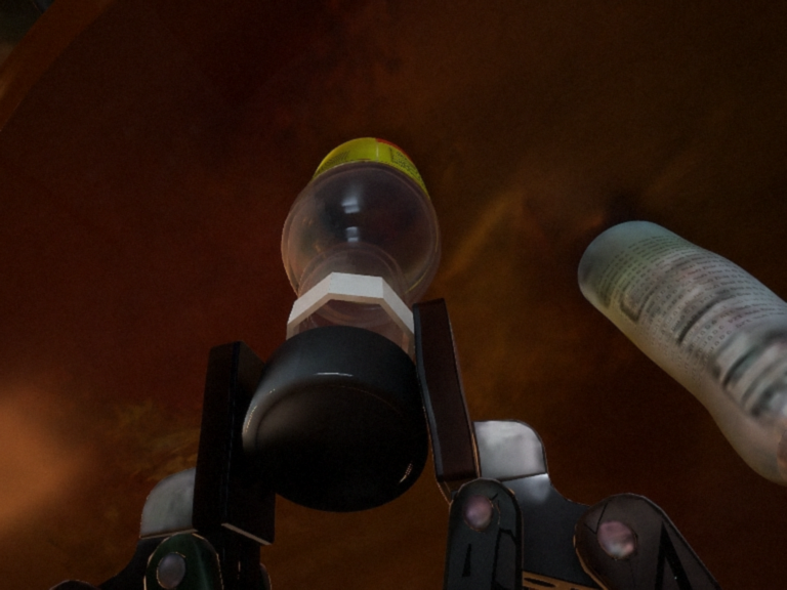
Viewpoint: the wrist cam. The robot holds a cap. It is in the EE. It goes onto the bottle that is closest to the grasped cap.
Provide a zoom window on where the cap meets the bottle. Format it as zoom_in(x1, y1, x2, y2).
zoom_in(190, 190, 480, 480)
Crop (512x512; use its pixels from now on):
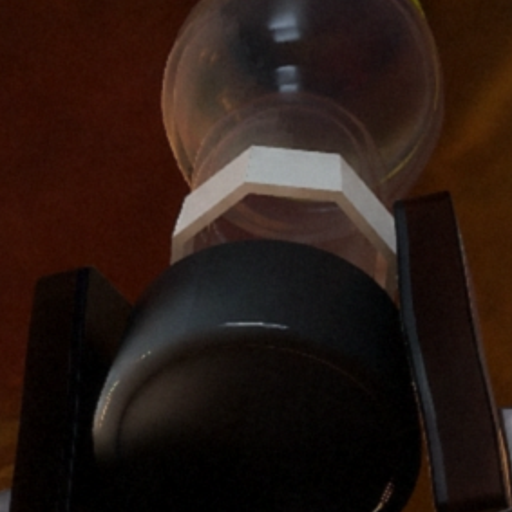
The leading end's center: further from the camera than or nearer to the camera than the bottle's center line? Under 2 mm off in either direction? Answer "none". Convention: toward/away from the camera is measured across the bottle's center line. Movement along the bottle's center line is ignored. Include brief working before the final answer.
Leading end at (269, 357), bottle at (281, 291)
Gap along the axis ≈ 4.7 mm
Pushed straight on, it lands at (271, 338)
Its miss has a component of 47.8 px further from the camera
Scale that way ≈ 7.13 px/mm
Offset = 47.8 / 7.13 = 6.7 mm
Answer: further
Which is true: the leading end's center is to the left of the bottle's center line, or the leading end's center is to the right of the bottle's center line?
left
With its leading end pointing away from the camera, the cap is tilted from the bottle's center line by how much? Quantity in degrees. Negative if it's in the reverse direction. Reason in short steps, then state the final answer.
If it were straight, the cap would be seen about 30° from end-on
It's seen about 39° from end-on
Its tail end leans 39 - 30 = 9° further from the camera, so its leading end points nearer to the camera
Answer: -9
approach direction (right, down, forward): [-0.03, -0.35, 0.94]
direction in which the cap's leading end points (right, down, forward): [0.00, -0.49, 0.87]
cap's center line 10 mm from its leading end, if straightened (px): (264, 402)
